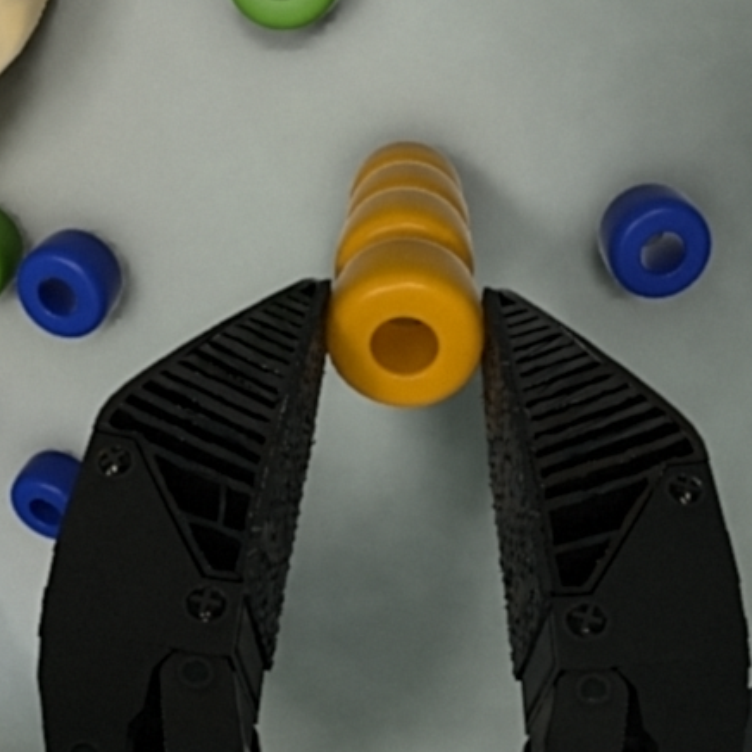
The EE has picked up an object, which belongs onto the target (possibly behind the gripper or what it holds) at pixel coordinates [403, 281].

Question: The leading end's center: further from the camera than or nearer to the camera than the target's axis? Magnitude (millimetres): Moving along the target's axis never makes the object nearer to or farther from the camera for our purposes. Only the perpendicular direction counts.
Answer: Further, 2 mm

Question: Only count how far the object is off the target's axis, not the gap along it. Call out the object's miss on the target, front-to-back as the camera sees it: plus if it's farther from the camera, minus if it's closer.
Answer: +2 mm

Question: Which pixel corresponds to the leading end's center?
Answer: (406,298)

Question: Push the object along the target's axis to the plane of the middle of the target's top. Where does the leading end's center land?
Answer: (406,293)

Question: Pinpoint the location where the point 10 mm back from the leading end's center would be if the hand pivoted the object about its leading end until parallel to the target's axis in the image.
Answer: (404,323)

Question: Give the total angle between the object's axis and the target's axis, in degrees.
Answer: 1°
